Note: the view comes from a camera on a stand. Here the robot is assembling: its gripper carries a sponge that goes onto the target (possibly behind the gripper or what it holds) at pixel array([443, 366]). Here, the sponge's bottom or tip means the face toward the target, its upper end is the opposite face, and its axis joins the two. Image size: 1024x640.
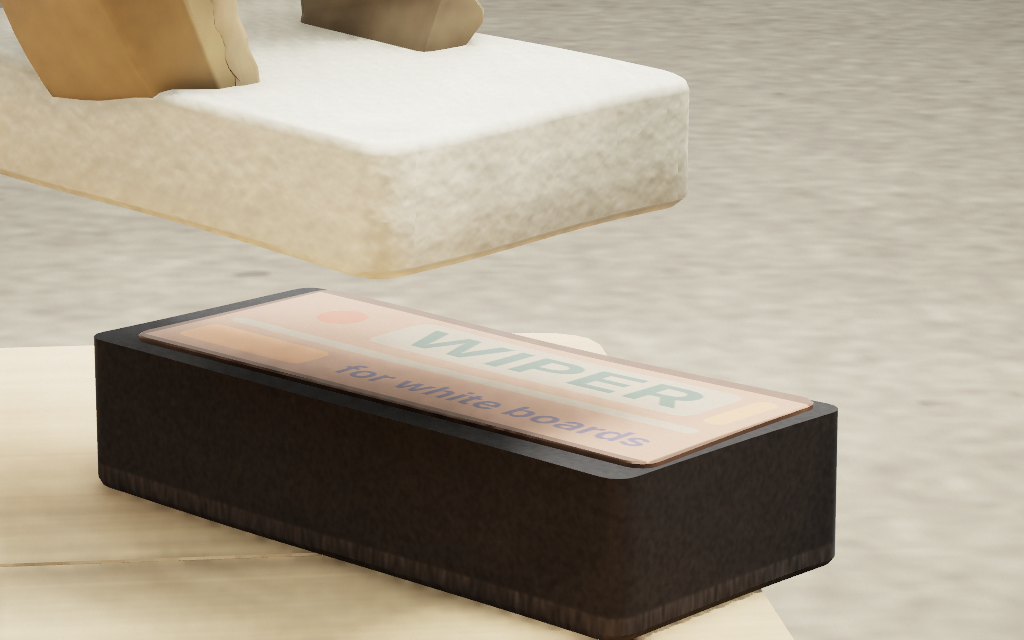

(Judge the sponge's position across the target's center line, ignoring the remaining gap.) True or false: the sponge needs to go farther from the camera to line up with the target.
True
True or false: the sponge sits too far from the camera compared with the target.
False
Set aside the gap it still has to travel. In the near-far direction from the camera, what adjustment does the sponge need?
Move it farther from the camera.
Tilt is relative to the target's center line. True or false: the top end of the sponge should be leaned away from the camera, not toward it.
True
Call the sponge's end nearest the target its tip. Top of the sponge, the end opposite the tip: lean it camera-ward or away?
Away
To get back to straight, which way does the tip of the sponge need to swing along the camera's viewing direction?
Toward the camera
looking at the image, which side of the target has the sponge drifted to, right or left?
left
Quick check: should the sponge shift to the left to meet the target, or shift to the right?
It should shift to the right.
